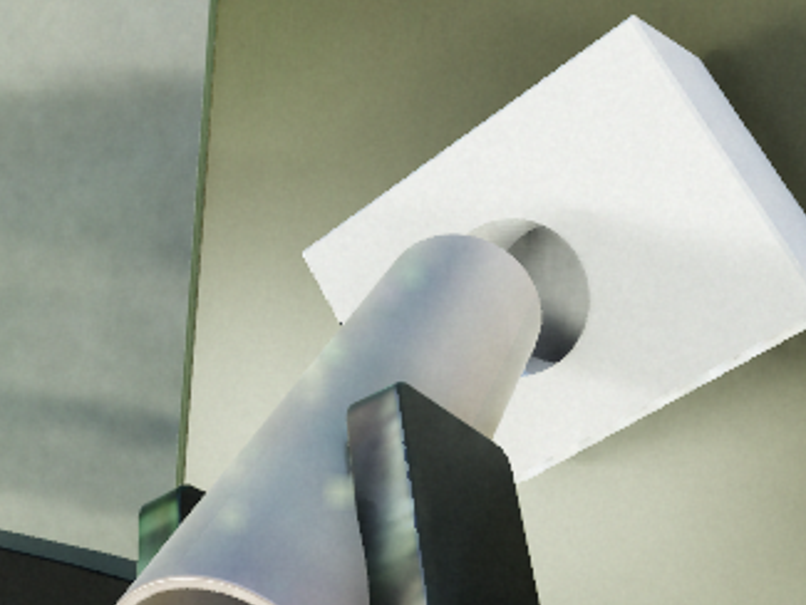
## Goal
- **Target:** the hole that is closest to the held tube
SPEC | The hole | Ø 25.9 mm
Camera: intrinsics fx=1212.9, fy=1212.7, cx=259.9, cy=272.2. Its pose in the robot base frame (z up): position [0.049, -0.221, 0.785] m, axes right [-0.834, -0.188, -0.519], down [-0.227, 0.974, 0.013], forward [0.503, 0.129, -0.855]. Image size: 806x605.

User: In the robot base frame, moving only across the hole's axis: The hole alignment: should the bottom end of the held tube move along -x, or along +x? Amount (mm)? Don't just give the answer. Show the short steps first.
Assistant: Move down in the image ≈ -1.1 mm, along [-0.33, 0.94, 0.00]
Move farther from the camera ≈ -1.5 mm, along [0.94, 0.33, 0.00]
x: -1.1 × -0.33 + -1.5 × 0.94 = -1.0 mm
Answer: -x, 1.0 mm
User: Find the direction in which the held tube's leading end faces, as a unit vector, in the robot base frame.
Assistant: [0.20, -0.31, -0.93]
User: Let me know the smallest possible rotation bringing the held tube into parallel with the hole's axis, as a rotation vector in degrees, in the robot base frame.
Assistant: [18, 12, 0]
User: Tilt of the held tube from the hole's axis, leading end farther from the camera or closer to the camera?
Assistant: farther
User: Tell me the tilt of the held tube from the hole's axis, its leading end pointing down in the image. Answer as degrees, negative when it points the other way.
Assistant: -21
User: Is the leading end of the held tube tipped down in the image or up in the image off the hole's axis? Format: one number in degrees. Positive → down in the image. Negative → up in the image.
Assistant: -21
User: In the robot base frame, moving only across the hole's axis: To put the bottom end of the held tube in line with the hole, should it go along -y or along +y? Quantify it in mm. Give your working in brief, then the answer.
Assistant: Move down in the image ≈ -1.1 mm, along [-0.33, 0.94, 0.00]
Move farther from the camera ≈ -1.5 mm, along [0.94, 0.33, 0.00]
y: -1.1 × 0.94 + -1.5 × 0.33 = -1.5 mm
Answer: -y, 1.5 mm
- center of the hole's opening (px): [510, 297]
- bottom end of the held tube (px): [459, 309]
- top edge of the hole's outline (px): [502, 218]
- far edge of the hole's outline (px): [437, 304]
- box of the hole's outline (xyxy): [437, 218, 589, 377]
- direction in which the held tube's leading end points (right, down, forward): [0.38, -0.35, 0.86]
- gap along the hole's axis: 18.5 mm
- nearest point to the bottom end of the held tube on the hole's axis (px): [468, 301]
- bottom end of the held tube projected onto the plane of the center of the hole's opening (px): [502, 305]
